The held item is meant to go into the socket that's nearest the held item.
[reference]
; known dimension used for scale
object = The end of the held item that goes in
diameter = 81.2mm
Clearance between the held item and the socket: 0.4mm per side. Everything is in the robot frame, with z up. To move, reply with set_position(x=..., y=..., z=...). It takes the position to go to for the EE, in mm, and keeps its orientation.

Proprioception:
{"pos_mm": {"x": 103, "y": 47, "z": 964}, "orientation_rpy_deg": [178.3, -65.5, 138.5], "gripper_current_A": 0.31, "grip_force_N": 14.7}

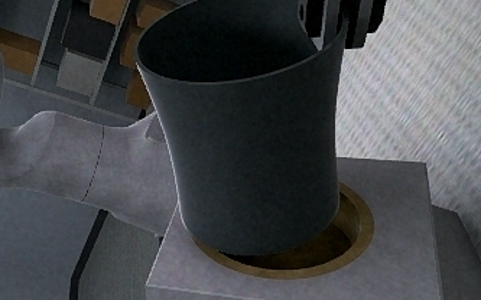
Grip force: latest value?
14.7 N

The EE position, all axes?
{"x": 103, "y": 47, "z": 964}

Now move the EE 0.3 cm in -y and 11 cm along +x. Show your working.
Now at {"x": 103, "y": 47, "z": 964}
Move by {"x": 110, "y": -3, "z": 0}
x: 103 + 110 = 213
y: 47 - 3 = 44
z: 964 + 0 = 964
Answer: set_position(x=213, y=44, z=964)
